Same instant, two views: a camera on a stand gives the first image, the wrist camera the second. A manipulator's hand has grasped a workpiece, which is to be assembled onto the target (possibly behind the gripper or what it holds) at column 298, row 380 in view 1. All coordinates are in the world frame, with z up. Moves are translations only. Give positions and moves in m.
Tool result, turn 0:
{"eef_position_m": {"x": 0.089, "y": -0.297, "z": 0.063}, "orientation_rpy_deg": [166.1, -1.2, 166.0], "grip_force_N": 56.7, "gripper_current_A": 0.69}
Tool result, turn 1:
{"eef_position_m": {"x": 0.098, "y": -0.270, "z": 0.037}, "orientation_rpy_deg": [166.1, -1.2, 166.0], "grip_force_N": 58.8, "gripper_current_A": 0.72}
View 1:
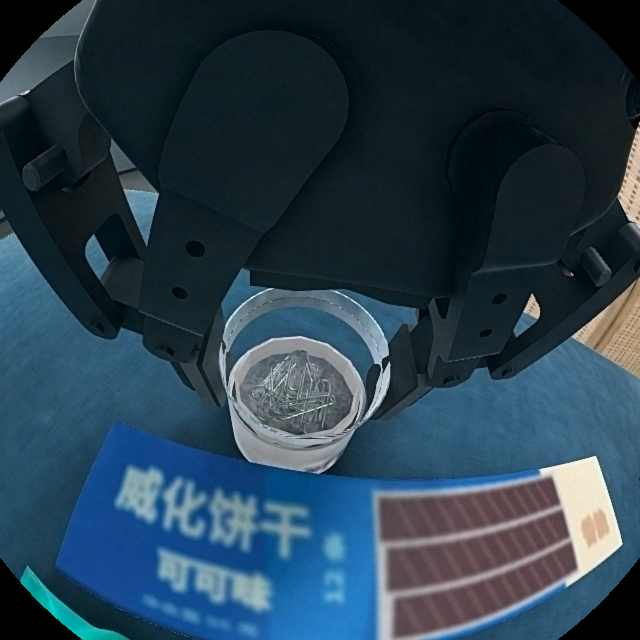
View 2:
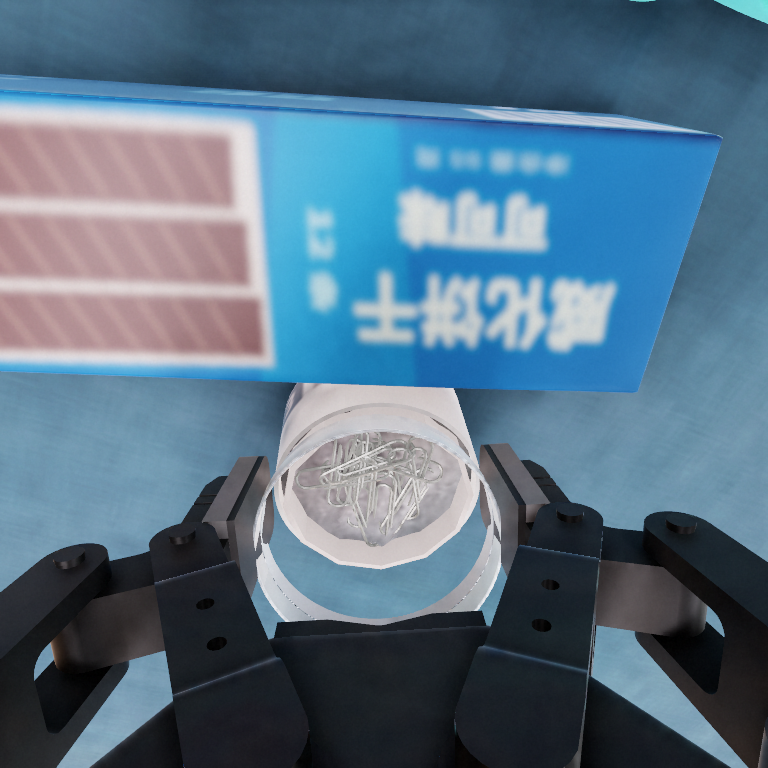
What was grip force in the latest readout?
58.8 N
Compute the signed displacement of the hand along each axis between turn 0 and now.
{"x": 0.009, "y": 0.027, "z": -0.026}
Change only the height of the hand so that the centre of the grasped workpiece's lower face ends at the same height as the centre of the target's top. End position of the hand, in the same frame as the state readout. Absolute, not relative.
{"x": 0.098, "y": -0.270, "z": 0.029}
